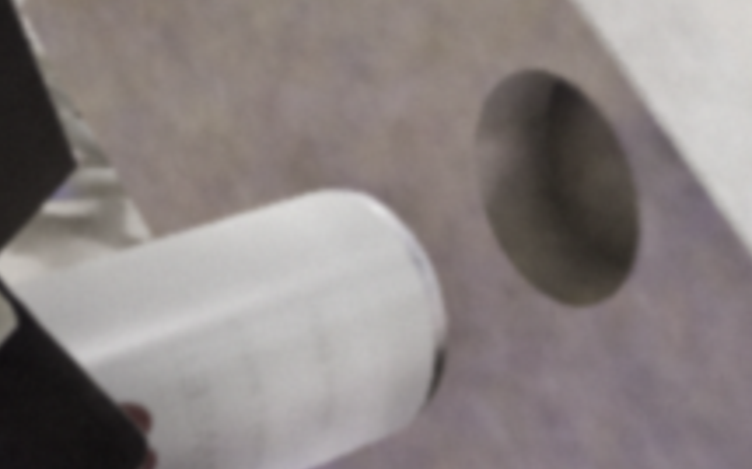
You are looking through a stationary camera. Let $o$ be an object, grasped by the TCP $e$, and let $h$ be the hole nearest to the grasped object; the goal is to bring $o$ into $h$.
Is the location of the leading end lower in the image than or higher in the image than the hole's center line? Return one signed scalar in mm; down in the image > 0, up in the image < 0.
4.5
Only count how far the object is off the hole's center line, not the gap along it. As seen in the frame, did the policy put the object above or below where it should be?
Below
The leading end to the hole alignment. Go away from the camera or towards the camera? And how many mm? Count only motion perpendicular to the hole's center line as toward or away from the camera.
5.0 mm towards
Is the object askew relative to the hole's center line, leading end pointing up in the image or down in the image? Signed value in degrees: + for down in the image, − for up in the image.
1
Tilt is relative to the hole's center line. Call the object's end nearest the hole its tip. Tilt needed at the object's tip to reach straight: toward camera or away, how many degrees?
Toward, 5°
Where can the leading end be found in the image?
[372, 305]
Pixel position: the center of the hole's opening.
[553, 189]
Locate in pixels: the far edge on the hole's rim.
[485, 215]
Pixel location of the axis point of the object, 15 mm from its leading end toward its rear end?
[245, 351]
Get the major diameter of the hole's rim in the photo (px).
246
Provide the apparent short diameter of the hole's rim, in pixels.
151
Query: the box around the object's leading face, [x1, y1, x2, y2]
[294, 186, 455, 422]
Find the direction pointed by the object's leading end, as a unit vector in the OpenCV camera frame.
[0.66, -0.18, 0.73]
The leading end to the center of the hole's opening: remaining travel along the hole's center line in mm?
21.7 mm
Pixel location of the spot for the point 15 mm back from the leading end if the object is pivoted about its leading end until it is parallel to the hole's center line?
[239, 355]
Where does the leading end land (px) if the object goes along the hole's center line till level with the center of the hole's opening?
[540, 240]
